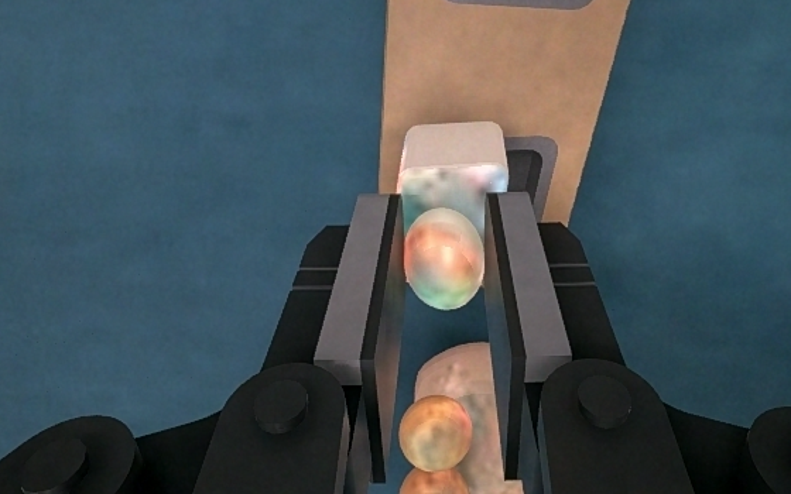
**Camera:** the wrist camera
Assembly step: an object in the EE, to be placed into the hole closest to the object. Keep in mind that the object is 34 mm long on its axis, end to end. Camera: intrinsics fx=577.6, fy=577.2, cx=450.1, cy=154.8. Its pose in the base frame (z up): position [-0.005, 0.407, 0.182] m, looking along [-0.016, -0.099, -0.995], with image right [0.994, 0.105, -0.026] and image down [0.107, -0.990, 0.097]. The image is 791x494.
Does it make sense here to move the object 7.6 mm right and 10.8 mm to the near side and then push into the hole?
Not yet. That move goes the wrong way. Swing the object's tail end 4.4 degrees to the far side, pivoting on its leading end. Move the object 7.6 mm right and 10.8 mm to the far side. Then guide it straight in.
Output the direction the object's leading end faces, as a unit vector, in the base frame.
[-0.06, 0.39, -0.92]
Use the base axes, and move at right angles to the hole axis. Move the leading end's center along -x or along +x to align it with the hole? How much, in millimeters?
+x, 8.7 mm
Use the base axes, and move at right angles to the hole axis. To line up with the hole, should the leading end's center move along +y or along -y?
-y
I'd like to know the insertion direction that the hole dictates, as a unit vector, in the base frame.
[-0.07, 0.46, -0.89]
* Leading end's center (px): [445, 175]
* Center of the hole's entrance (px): [480, 204]
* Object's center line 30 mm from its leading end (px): [442, 265]
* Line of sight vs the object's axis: 30.7 degrees
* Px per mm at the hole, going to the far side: 3.4
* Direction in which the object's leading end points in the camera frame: [0.01, -0.48, 0.88]
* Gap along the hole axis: 3.5 mm
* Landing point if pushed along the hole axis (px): [446, 166]
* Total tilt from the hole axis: 4.4 degrees
